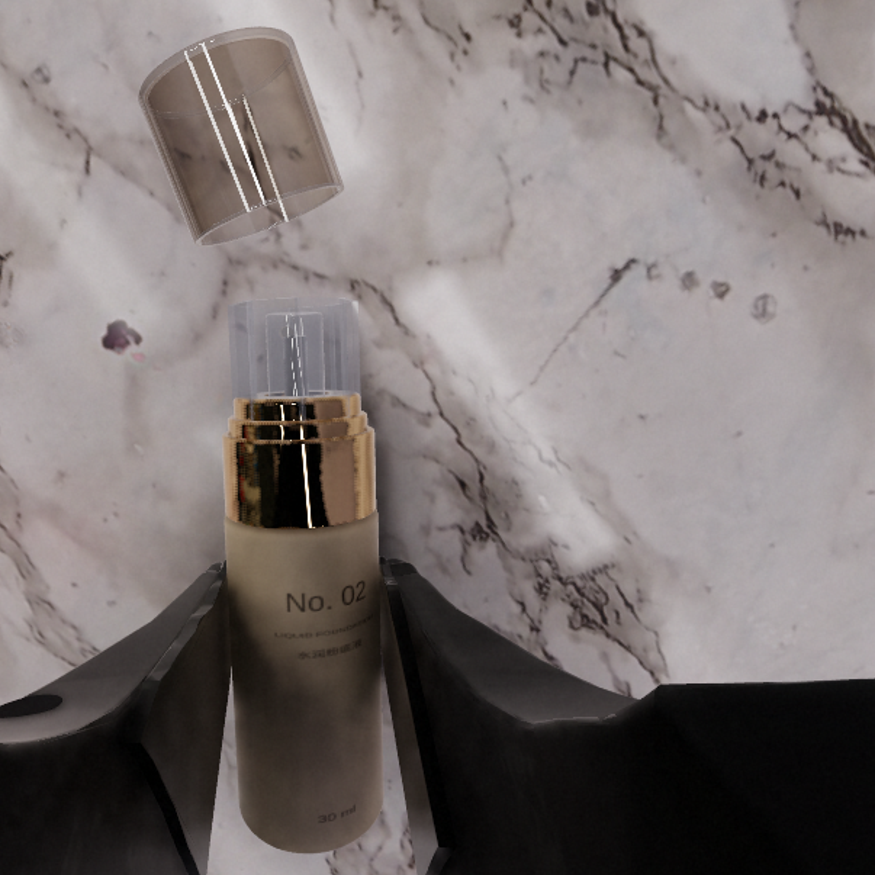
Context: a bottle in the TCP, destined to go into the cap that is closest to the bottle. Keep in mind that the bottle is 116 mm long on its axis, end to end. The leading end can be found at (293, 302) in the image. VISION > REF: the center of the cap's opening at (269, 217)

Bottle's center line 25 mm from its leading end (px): (297, 418)
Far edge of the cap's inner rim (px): (272, 227)
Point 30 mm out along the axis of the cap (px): (319, 352)
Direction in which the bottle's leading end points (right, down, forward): [-0.03, -0.99, -0.11]
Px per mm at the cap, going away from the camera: 0.7
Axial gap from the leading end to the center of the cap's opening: 18 mm
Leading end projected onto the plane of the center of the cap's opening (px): (262, 220)
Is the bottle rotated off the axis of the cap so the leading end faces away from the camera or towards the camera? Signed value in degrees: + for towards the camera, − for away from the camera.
-5
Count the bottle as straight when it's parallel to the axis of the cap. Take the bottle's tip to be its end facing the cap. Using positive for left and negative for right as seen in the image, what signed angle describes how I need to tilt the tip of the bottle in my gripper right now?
19°
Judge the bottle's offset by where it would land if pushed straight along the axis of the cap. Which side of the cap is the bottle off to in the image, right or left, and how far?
Left, 2 mm
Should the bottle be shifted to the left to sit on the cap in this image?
No
